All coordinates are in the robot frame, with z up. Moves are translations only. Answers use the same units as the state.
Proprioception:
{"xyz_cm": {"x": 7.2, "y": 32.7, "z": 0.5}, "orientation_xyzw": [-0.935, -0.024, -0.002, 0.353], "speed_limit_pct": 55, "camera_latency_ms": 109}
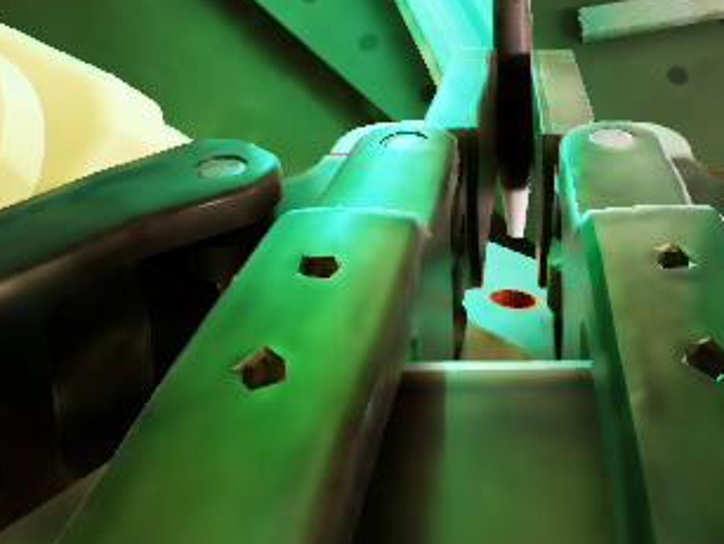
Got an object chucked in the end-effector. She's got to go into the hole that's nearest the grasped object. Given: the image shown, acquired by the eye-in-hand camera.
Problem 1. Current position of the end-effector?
{"x": 7.2, "y": 32.7, "z": 0.5}
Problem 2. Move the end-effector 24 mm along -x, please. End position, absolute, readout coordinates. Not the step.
{"x": 4.8, "y": 32.7, "z": 0.5}
